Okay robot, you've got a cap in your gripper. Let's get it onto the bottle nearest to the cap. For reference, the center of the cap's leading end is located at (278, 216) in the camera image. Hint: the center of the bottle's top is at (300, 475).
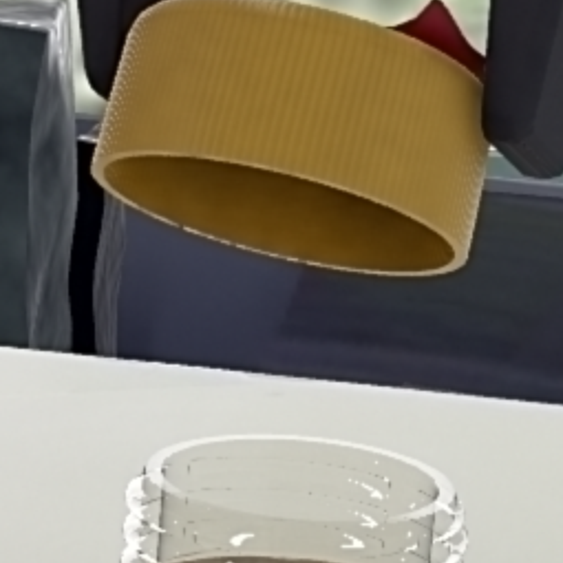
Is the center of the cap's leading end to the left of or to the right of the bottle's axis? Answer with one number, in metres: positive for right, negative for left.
-0.0032
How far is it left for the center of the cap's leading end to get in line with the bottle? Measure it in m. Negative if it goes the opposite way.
-0.0032
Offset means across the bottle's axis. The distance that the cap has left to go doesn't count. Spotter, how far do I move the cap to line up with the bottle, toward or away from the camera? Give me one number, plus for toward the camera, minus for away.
+0.9 mm
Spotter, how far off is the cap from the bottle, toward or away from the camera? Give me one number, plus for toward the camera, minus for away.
-0.9 mm
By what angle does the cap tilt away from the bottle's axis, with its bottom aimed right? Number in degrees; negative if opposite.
-9
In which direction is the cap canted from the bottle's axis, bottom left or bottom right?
left
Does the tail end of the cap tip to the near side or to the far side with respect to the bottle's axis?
far side
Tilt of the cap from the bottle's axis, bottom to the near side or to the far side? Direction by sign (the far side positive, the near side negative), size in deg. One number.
-23
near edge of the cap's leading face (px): (294, 172)
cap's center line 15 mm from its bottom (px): (323, 35)
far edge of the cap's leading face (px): (265, 254)
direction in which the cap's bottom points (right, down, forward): [-0.22, 0.96, -0.18]
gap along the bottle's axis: 0.0204 m
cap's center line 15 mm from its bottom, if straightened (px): (292, 22)
